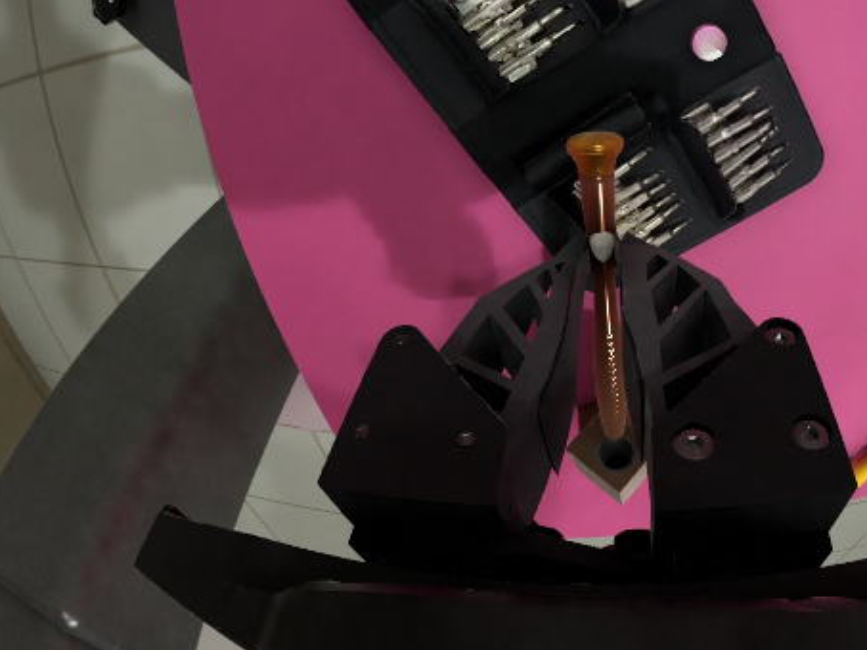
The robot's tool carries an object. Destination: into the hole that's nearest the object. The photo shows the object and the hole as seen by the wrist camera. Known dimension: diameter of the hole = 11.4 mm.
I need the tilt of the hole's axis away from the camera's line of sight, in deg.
10

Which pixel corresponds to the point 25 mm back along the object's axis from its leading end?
[610, 374]

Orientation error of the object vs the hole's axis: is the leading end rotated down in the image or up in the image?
down

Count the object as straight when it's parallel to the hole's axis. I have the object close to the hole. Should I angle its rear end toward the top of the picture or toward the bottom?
Bottom

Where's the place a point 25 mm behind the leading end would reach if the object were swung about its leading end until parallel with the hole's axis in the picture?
[611, 415]

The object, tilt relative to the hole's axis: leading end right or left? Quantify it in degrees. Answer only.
1 deg right

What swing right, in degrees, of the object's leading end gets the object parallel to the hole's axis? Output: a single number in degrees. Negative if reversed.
-1

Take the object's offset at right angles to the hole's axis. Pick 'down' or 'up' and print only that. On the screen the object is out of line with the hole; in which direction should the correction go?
down

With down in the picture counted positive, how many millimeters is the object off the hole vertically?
-5 mm

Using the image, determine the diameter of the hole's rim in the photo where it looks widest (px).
34

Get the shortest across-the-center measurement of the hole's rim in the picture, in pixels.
32

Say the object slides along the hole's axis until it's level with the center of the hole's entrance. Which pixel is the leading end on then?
[615, 439]

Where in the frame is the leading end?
[614, 434]
